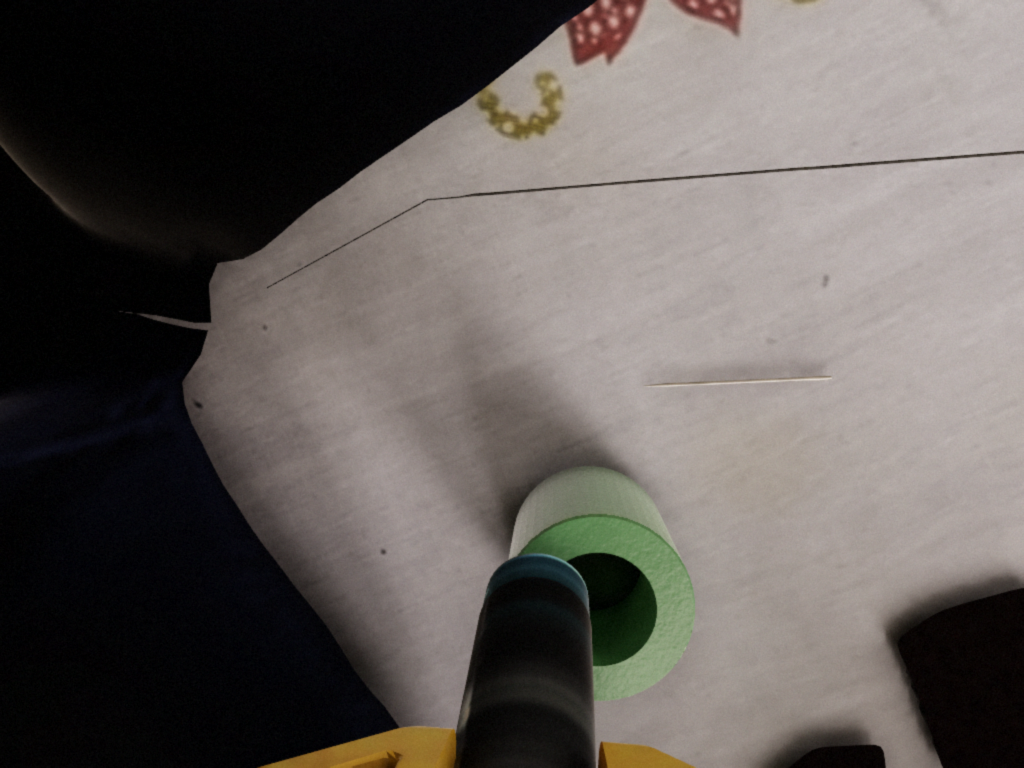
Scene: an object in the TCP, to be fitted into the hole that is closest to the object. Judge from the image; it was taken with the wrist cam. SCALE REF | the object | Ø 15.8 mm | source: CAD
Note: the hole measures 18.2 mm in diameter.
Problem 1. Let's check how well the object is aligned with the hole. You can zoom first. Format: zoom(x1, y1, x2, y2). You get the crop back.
zoom(340, 338, 770, 768)
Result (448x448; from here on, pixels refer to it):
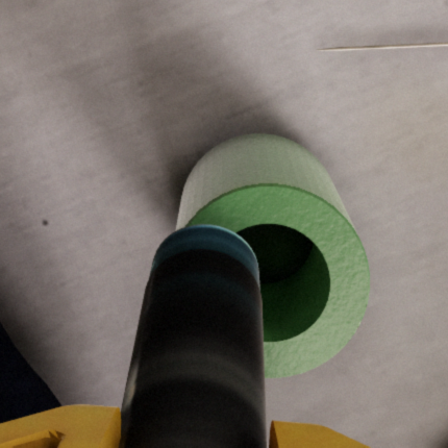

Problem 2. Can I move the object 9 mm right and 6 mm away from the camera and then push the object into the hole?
Not yet. Swing the object's back end 2 degrees right and 14 degrees toward the camera, pivoting on its leading end. Then make that move, and slide it straight in.

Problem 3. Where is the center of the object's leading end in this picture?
(205, 270)

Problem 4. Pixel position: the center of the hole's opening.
(268, 283)

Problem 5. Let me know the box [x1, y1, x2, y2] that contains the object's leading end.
[152, 223, 259, 315]

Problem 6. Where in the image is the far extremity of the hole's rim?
(271, 342)

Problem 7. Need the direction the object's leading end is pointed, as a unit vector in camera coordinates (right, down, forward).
[0.07, -0.34, 0.94]

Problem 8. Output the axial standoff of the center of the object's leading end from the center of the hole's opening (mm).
9 mm

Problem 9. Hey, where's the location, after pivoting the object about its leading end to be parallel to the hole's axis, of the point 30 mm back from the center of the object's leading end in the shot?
(199, 367)

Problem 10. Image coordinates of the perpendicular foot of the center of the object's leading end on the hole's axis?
(272, 307)

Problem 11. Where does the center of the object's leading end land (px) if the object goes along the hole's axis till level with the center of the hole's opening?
(206, 248)

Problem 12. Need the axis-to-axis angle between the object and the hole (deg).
14 degrees
